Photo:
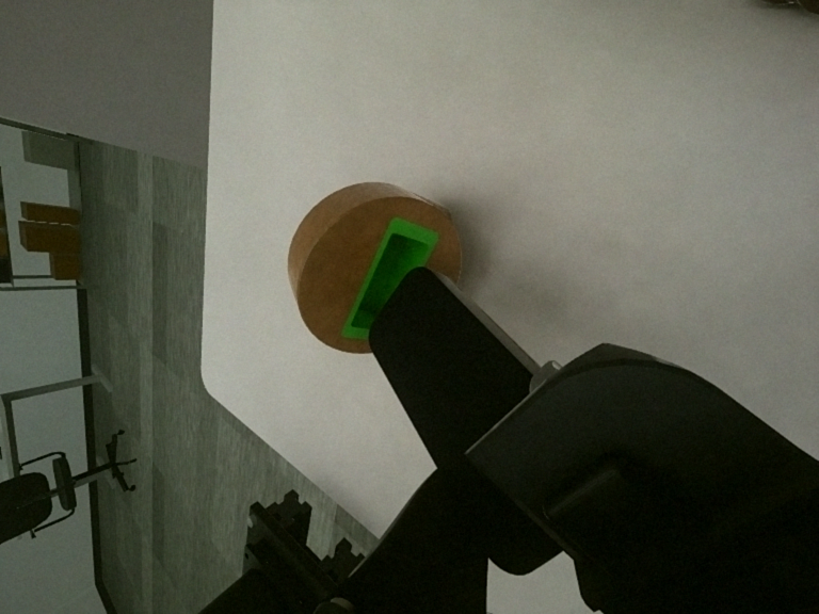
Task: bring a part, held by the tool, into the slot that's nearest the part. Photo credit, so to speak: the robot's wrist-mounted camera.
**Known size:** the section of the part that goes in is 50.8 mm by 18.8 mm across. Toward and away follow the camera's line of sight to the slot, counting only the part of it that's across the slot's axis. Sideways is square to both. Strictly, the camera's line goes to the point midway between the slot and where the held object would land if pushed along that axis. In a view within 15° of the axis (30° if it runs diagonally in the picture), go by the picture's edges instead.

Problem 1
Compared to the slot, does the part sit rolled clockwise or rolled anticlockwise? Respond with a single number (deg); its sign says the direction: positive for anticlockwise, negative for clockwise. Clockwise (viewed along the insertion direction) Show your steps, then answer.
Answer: Across its leading end, its midline runs from (380, 329) to (421, 271)
Matched to the slot, that would run from (383, 330) to (418, 270)
So it's rolled about 8° clockwise
=> -8

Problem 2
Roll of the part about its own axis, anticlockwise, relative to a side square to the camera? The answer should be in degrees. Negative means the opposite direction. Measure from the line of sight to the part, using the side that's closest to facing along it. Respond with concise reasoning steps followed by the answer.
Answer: Across its leading end, its midline runs from (380, 329) to (421, 271)
Square to the camera, that would run from (370, 324) to (430, 279)
So it's rolled about 25° anticlockwise
=> 25

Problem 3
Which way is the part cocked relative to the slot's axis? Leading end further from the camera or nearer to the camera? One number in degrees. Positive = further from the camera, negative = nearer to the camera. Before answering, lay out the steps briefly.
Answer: Leading end at (400, 301)
50 mm back along its center line: (455, 375)
If it were straight, that would be at (454, 368)
The difference has a component of 6.7 px further from the camera
At about 1.31 px/mm, that's 6.7 / 1.31 = 5.1 mm
Its back end leans asin(5.1 / 50) = 6° that way, so its leading end points nearer to the camera
=> -6

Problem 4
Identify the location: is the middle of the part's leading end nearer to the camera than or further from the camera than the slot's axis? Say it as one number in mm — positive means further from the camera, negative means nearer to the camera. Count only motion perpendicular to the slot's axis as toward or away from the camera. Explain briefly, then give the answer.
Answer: Leading end at (400, 301), slot at (389, 286)
Gap along the axis ≈ 8.6 mm
Pushed straight in, it lands at (393, 293)
Its miss has a component of 7.7 px further from the camera
Scale that way ≈ 1.45 px/mm
Offset = 7.7 / 1.45 = 5.3 mm
=> 5.3
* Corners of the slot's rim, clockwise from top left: (392, 231), (430, 245), (386, 331), (349, 327)
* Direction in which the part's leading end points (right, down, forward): [-0.47, -0.61, 0.64]
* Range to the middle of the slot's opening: 15.8 cm
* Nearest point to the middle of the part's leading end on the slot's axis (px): (395, 295)
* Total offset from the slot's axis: 5.3 mm
